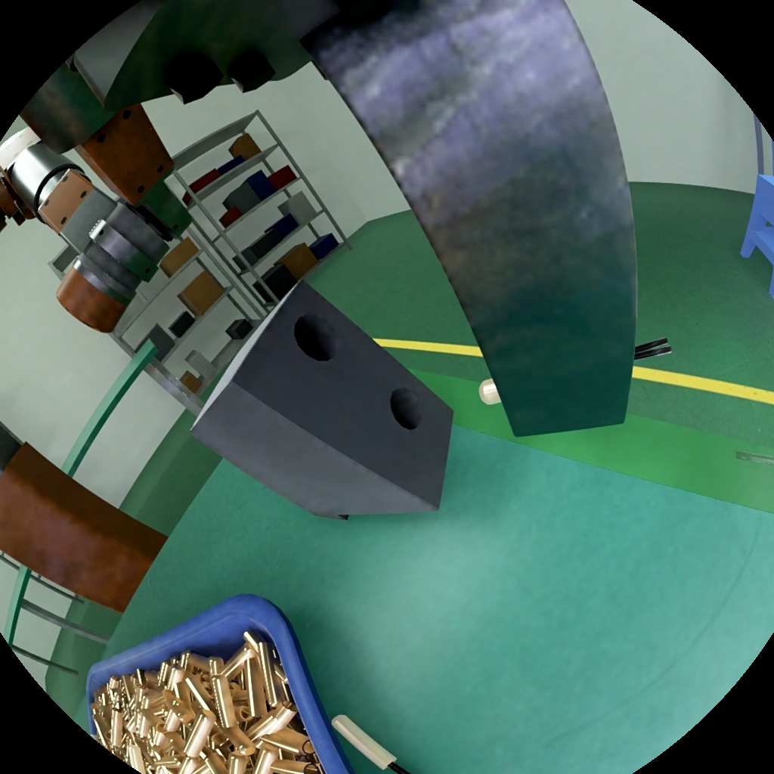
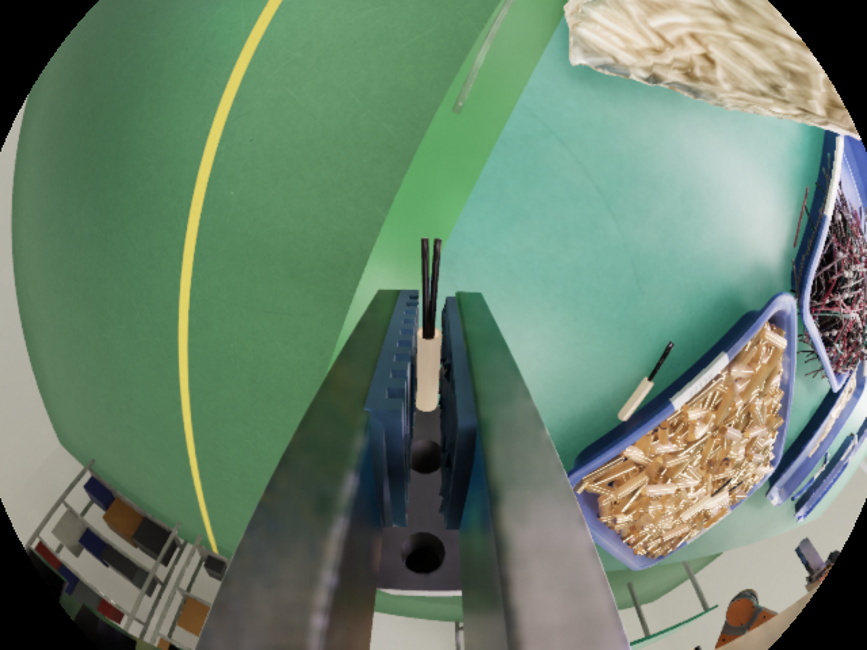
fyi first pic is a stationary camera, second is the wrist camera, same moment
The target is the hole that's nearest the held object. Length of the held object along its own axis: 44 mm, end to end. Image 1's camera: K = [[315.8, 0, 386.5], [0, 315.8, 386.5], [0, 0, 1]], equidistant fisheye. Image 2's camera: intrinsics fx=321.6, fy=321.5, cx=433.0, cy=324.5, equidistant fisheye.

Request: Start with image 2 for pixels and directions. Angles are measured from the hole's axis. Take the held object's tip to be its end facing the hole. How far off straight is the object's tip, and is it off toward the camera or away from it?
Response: 7°, toward the camera

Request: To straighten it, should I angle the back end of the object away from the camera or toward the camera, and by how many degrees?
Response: Toward the camera, 7 degrees

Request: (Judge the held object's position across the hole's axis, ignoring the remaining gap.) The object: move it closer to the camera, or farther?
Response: Closer

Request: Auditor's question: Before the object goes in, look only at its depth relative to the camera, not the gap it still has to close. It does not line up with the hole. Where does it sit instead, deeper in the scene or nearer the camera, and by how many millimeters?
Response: Deeper in the scene, 4.4 mm

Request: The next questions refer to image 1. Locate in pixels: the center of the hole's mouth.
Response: [406, 407]

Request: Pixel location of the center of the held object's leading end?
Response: [482, 394]

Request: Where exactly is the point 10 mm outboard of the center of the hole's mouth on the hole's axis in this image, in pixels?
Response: [436, 396]

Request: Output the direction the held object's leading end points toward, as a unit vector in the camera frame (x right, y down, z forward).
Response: [-0.76, 0.24, 0.60]

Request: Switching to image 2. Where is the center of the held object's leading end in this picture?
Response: [426, 406]

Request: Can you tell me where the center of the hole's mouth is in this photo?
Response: [425, 456]

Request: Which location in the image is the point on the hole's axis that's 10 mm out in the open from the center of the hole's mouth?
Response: [425, 440]

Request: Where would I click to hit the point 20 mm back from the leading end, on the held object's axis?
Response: [428, 344]

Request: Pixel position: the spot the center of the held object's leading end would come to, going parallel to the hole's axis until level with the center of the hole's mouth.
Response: [425, 443]

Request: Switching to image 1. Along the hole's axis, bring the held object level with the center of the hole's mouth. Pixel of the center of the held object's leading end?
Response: [417, 416]

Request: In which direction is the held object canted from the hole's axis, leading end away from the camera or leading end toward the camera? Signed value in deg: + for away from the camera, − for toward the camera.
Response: -5

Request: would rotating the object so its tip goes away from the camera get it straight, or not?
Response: yes
